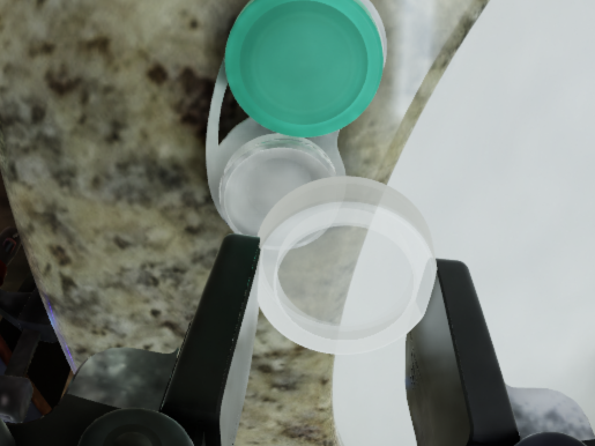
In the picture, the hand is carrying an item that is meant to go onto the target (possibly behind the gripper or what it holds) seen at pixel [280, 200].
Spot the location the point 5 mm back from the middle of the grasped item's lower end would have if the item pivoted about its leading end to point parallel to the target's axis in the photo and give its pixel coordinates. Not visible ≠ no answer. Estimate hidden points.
[349, 277]
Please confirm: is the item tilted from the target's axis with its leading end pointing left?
no
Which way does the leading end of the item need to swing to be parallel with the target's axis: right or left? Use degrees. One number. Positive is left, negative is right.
8
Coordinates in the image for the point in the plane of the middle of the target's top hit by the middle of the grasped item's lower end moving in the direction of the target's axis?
[326, 196]
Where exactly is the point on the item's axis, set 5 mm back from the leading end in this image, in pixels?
[344, 274]
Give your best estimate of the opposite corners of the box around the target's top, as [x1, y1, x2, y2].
[219, 143, 341, 250]
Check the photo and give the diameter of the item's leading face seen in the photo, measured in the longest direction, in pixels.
178
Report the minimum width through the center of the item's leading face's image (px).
154
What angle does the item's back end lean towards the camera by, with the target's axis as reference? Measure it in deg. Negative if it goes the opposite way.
7
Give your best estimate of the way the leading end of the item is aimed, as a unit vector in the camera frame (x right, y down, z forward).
[0.00, -0.32, 0.95]
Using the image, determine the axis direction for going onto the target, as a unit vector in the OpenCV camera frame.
[-0.15, -0.41, 0.90]
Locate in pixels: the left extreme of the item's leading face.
[257, 270]
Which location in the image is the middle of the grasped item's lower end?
[344, 260]
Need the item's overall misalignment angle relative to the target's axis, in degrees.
10
